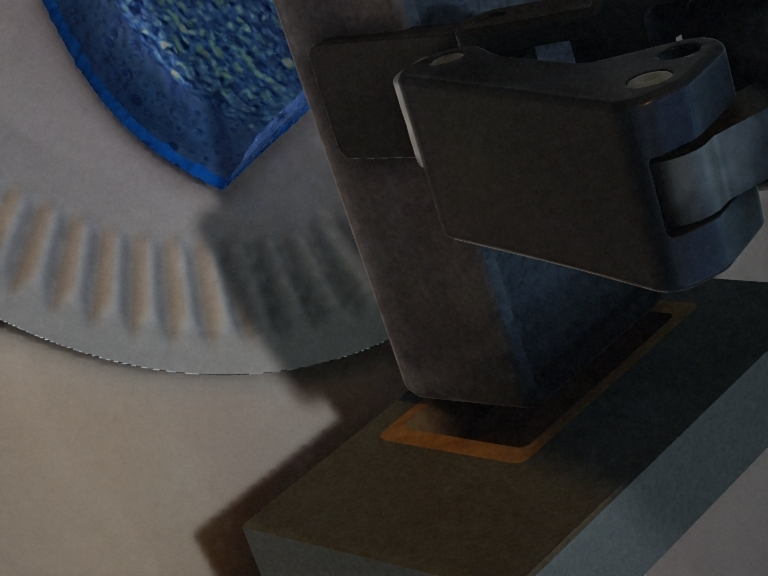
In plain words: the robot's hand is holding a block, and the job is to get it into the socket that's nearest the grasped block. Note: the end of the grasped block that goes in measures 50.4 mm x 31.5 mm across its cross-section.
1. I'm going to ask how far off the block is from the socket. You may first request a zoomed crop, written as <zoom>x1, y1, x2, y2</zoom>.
<zoom>328, 136, 768, 576</zoom>
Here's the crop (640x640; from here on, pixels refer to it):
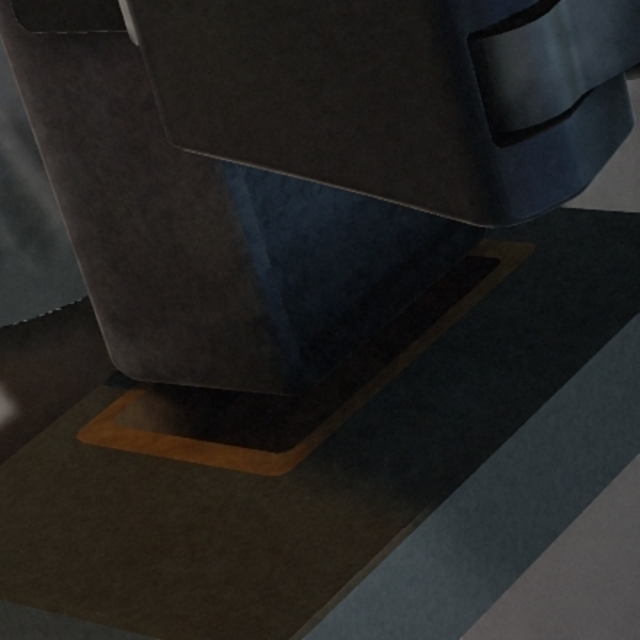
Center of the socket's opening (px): [308, 340]
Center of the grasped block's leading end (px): [312, 311]
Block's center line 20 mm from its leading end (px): [272, 181]
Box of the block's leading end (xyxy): [125, 229, 495, 406]
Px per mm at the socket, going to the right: 7.3
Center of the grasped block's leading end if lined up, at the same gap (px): [304, 327]
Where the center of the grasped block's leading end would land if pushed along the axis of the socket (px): [316, 324]
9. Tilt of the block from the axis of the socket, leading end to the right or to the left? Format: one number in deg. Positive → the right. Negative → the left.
0
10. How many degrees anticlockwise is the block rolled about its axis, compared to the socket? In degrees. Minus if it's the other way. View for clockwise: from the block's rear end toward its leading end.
+1
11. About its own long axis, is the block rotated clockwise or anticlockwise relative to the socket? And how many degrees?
Anticlockwise, 1°
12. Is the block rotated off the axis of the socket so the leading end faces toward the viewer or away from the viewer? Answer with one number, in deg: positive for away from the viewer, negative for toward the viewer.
-2
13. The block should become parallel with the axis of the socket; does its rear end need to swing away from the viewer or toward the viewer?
Toward
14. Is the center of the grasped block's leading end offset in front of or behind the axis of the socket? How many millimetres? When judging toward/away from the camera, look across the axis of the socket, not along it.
Behind, 4.0 mm
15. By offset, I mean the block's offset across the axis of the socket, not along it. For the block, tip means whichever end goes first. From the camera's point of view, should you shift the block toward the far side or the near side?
The near side
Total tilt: 2°
